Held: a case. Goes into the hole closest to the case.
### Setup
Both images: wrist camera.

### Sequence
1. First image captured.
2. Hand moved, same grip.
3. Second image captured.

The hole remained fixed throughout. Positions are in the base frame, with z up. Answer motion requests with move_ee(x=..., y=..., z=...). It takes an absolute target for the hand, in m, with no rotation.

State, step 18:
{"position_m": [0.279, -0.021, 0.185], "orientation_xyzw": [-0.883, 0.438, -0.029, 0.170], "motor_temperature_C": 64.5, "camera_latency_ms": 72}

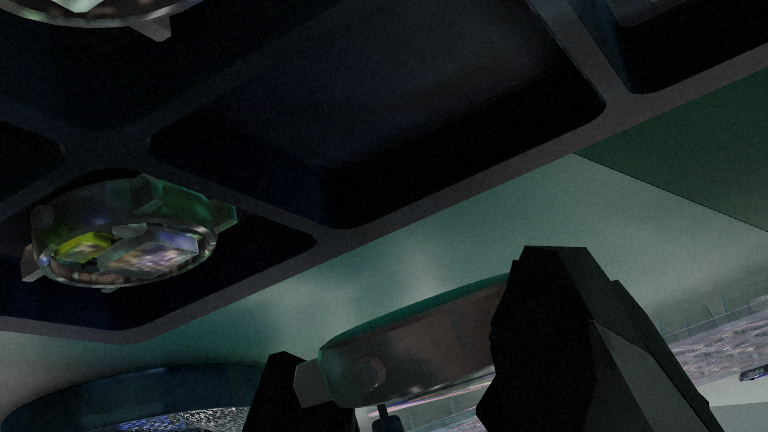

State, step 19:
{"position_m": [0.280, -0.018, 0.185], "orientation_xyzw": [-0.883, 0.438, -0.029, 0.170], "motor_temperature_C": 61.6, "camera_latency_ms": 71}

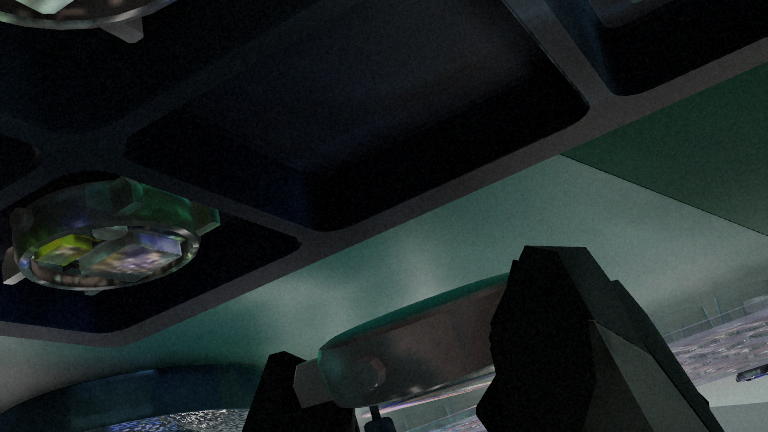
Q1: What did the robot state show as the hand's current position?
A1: [0.280, -0.018, 0.185]
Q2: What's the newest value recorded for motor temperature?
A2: 61.6 C
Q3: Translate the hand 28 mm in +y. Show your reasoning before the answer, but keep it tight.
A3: Now at [0.280, -0.018, 0.185]
Move by [0.000, 0.028, 0.000]
x: 0.280 + 0.000 = 0.280
y: -0.018 + 0.028 = 0.010
z: 0.185 + 0.000 = 0.185
Final answer: move_ee(x=0.280, y=0.010, z=0.185)
